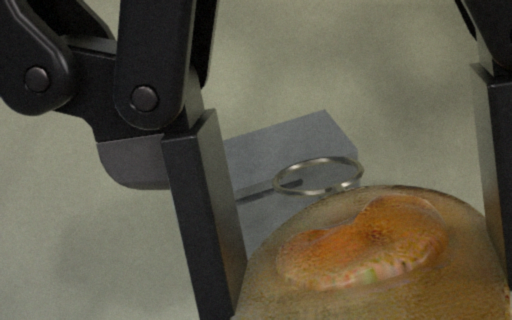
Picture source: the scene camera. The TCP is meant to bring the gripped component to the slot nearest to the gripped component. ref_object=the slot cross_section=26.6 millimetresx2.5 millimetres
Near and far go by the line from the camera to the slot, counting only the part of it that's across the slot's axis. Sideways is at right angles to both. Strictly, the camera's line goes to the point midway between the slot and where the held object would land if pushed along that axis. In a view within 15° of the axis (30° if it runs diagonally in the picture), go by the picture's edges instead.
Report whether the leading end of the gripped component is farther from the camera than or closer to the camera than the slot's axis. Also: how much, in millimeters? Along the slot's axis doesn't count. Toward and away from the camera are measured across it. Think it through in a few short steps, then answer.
Leading end at [316, 160], slot at [262, 194]
Gap along the axis ≈ 2.7 mm
Pushed straight in, it lands at [313, 155]
Its miss has a component of 5.7 px closer to the camera
Scale that way ≈ 2.58 px/mm
Offset = 5.7 / 2.58 = 2.2 mm
Final answer: 2.2 mm closer
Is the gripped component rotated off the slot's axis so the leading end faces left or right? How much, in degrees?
12° right
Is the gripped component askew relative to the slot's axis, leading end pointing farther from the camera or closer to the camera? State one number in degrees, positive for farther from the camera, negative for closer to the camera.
23
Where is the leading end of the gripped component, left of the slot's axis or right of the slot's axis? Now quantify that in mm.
19.0 mm right
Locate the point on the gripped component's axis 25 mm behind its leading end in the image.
[318, 192]
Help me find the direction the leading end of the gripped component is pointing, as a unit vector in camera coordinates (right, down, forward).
[0.05, -0.34, 0.94]
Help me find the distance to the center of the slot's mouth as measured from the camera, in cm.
23.1 cm
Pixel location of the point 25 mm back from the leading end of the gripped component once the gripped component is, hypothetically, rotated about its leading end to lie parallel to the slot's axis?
[351, 209]
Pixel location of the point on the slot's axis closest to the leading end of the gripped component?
[265, 199]
